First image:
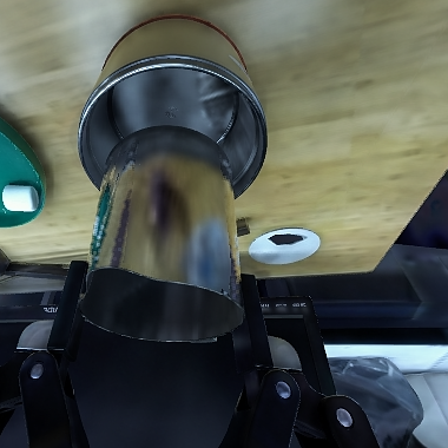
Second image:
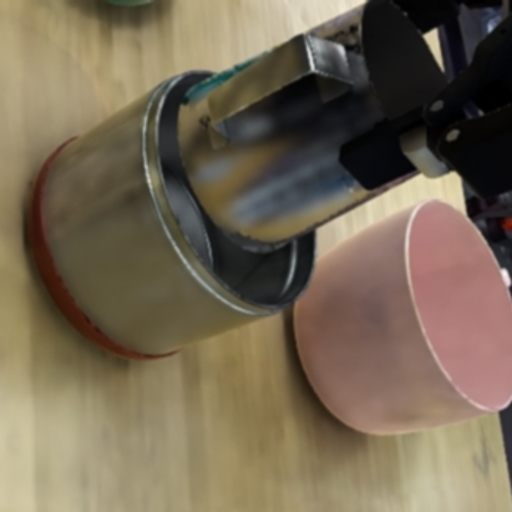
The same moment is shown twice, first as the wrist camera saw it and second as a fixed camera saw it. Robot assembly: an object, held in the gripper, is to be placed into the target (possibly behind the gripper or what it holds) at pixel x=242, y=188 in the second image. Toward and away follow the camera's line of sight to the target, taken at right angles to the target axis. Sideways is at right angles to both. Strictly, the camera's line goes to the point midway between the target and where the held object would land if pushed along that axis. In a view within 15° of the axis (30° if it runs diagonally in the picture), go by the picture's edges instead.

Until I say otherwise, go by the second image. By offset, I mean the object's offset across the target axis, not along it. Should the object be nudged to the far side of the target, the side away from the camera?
Yes
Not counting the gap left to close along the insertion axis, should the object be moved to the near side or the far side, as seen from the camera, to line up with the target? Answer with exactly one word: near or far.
far
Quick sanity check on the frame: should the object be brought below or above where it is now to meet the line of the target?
Below
